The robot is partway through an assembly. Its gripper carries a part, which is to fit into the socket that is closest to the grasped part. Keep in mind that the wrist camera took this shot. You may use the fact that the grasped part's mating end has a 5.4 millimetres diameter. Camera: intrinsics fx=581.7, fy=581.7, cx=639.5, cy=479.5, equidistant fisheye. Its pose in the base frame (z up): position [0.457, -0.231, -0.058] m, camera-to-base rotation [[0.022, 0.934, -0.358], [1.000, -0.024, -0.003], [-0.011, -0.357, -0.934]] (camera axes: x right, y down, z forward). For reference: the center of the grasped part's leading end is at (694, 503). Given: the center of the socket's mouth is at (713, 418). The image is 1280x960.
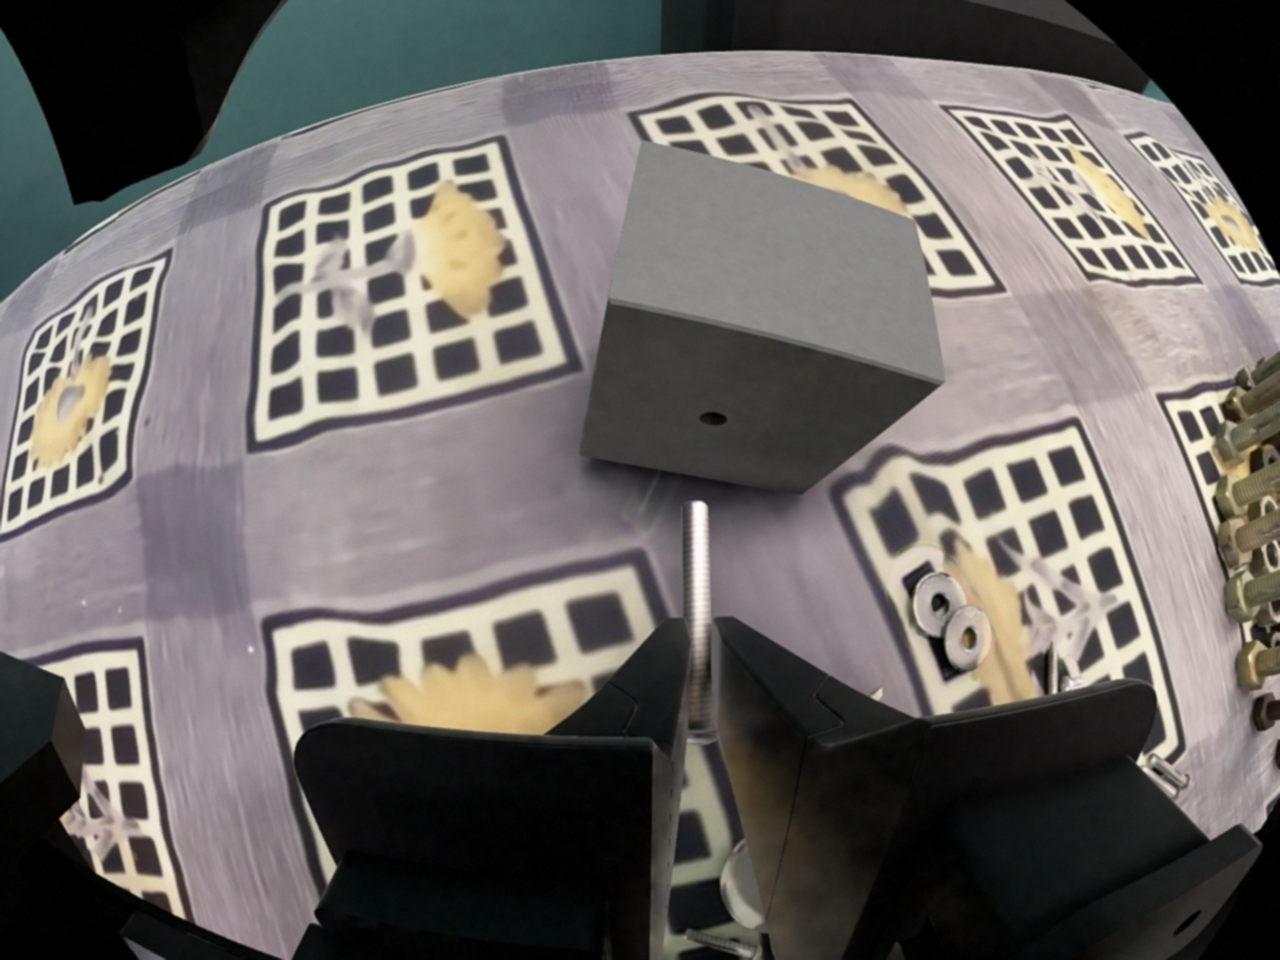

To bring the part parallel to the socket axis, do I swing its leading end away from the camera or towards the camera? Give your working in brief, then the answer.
If it were straight, the part would be seen about 71° from end-on
It's seen about 75° from end-on
Its rear end leans 75 - 71 = 4° away from the camera, so its leading end points towards the camera
So: Away
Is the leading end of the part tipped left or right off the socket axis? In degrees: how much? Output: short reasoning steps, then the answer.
Leading end at (694, 503)
30 mm back along its center line: (697, 650)
If it were straight, that would be at (678, 649)
The difference has a component of 18.6 px right
At about 5.12 px/mm, that's 18.6 / 5.12 = 3.6 mm
Its rear end leans asin(3.6 / 30) = 7° that way, so its leading end points left
So: 7° left
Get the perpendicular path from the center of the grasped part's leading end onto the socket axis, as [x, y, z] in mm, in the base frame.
[0.3, 2.2, 2.8]
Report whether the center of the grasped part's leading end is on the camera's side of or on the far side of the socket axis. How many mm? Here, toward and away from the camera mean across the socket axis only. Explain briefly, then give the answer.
Leading end at (694, 503), socket at (713, 418)
Gap along the axis ≈ 18.5 mm
Pushed straight in, it lands at (701, 423)
Its miss has a component of 5.6 px away from the camera
Scale that way ≈ 2.11 px/mm
Offset = 5.6 / 2.11 = 2.7 mm
So: 2.7 mm to the far side
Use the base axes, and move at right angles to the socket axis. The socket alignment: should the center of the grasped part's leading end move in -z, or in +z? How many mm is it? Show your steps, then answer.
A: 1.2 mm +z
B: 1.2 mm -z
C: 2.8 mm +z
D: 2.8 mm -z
Move right ≈ 2.4 mm, along [0.14, 0.99, 0.06]
Move away from the camera ≈ -2.7 mm, along [0.01, 0.06, -1.00]
z: 2.4 × 0.06 + -2.7 × -1.0 = 2.8 mm
So: C
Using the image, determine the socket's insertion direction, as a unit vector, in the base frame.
[-0.99, 0.14, 0.00]
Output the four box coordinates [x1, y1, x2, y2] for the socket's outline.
[698, 412, 727, 425]
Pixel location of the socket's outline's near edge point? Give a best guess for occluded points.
(713, 412)
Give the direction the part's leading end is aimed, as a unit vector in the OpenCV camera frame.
[0.00, -0.95, 0.30]
